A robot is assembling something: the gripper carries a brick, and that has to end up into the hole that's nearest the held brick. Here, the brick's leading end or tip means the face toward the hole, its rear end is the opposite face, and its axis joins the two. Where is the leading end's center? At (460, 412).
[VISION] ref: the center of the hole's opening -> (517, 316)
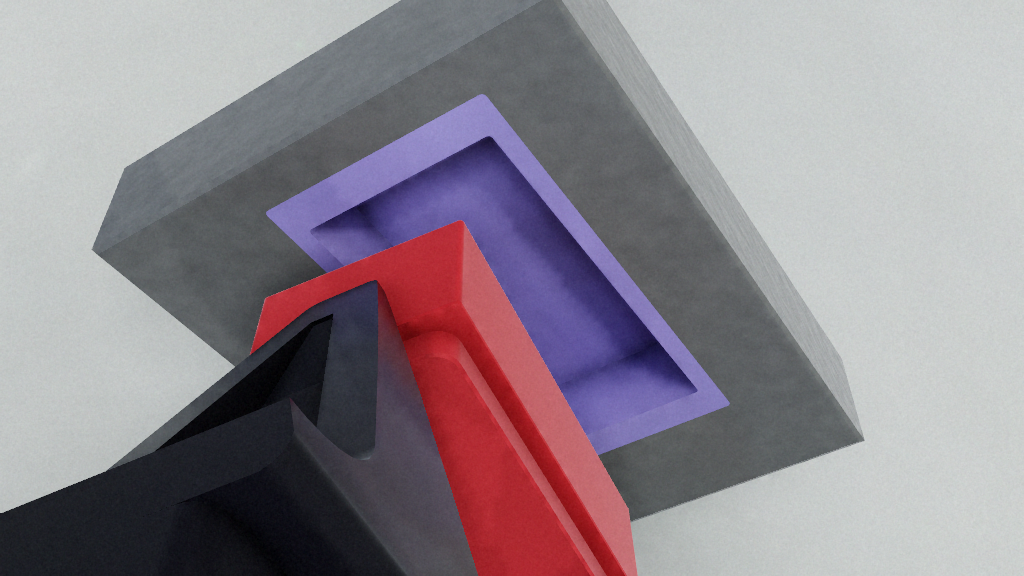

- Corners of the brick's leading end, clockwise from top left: (263, 297), (462, 217), (629, 510), (459, 564)
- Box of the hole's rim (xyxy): [308, 134, 698, 453]
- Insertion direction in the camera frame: [0.00, -0.70, 0.72]
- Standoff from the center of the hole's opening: 14.6 mm
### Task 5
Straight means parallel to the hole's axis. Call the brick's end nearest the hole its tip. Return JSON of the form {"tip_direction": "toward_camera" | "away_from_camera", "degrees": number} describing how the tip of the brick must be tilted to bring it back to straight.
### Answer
{"tip_direction": "toward_camera", "degrees": 9}
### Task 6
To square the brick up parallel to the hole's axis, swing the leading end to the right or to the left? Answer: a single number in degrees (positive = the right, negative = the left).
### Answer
1
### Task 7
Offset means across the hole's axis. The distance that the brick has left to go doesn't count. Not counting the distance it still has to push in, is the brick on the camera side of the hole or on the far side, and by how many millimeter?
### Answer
On the far side, 6.5 mm.
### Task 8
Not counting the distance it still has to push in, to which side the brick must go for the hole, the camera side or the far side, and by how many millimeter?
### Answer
To the camera side, 6.5 mm.
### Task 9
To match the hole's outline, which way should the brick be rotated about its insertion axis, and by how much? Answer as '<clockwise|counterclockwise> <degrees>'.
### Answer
counterclockwise 8
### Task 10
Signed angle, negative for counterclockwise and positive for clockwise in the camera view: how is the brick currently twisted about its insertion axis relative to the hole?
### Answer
8°
